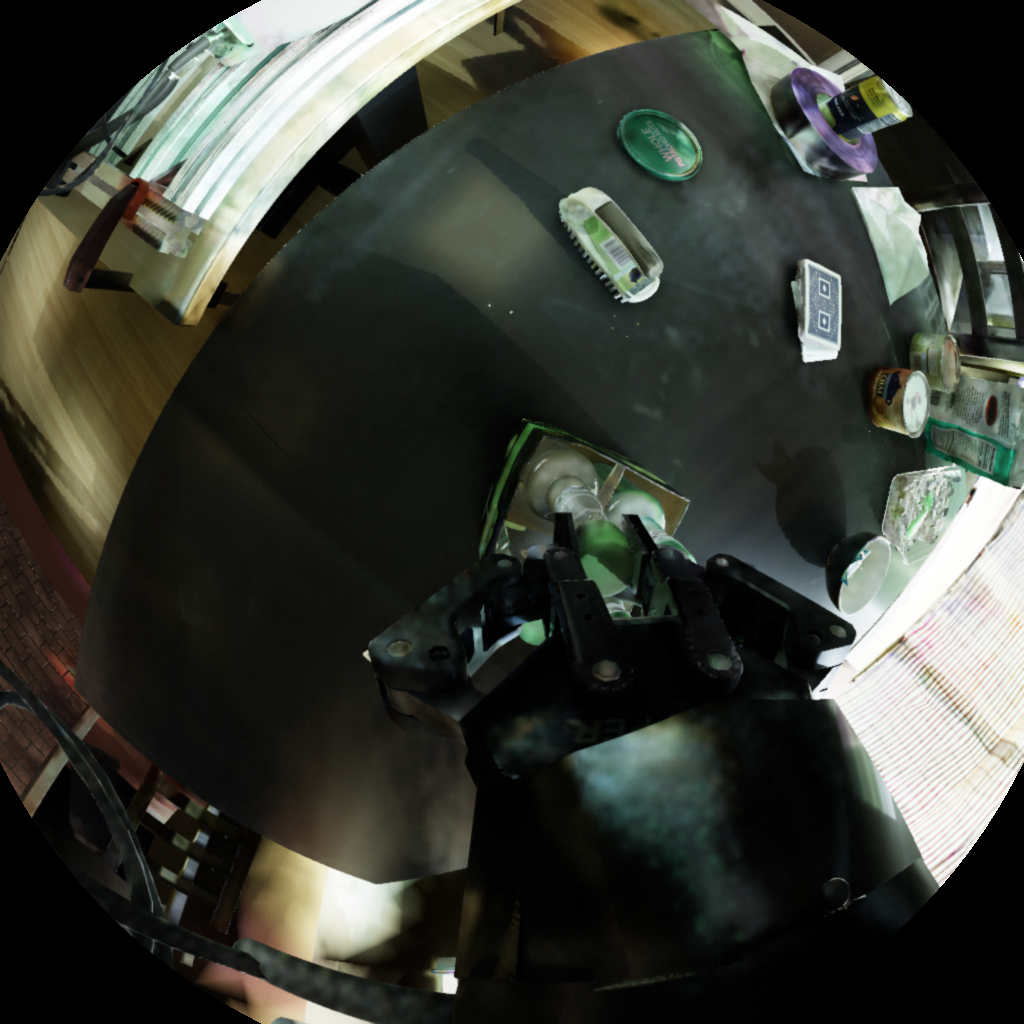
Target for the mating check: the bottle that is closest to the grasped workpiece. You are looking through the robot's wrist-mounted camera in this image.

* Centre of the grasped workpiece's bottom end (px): [596, 545]
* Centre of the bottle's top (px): [589, 527]
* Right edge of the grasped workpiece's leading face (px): [624, 545]
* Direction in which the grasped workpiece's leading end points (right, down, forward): [0.05, -0.37, 0.93]
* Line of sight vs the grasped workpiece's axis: 28°
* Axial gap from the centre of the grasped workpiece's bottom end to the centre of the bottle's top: 18.1 mm
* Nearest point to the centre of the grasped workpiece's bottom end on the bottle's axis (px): [600, 543]
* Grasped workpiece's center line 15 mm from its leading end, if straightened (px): [606, 561]
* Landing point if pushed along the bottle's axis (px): [586, 529]

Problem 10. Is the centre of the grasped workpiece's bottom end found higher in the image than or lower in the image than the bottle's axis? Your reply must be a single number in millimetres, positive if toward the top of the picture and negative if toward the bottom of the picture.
-0.6

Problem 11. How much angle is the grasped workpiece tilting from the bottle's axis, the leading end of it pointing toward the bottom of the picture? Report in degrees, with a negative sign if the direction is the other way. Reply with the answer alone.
-1

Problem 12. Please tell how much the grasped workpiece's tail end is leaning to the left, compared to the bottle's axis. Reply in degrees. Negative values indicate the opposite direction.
8

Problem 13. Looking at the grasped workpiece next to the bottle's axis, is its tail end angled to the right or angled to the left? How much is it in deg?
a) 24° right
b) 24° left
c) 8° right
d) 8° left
d
